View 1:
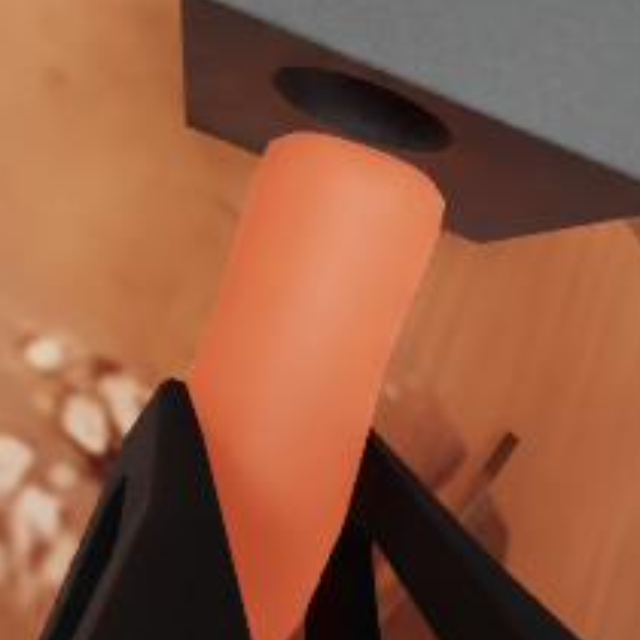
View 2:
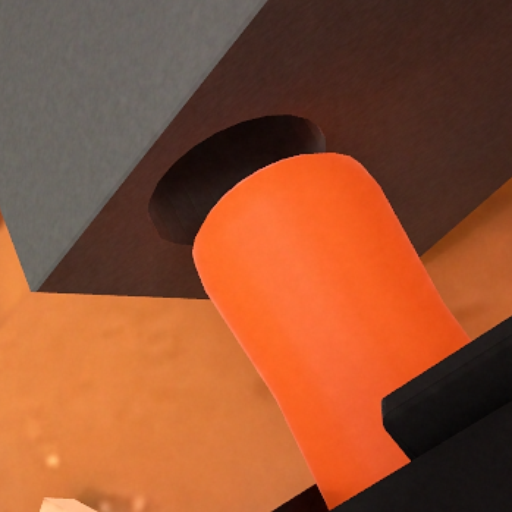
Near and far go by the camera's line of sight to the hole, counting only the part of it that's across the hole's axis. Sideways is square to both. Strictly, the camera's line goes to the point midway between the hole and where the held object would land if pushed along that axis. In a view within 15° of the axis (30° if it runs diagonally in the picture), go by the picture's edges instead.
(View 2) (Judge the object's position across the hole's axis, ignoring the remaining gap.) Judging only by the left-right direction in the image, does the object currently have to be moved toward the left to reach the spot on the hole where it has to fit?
Yes
